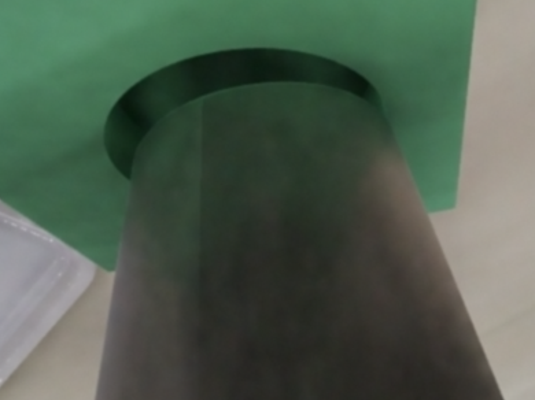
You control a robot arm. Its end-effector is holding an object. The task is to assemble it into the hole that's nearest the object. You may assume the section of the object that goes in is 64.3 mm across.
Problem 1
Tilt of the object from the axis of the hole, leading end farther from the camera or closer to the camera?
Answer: Closer
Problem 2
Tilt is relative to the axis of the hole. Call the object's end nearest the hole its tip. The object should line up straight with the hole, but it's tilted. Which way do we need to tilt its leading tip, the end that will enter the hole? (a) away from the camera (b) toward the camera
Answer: a
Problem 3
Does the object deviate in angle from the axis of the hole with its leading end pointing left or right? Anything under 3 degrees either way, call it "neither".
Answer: neither
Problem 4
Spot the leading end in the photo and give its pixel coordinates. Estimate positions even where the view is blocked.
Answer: [265, 153]
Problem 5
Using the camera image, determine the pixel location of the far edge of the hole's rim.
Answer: [255, 207]
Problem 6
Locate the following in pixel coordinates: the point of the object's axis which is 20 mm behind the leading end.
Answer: [274, 233]
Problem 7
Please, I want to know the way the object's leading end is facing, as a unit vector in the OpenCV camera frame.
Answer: [-0.11, -0.80, 0.59]
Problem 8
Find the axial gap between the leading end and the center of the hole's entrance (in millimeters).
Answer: 3.1
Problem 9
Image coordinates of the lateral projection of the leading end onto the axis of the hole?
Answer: [249, 155]
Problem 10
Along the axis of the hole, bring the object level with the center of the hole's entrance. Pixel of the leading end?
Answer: [264, 143]
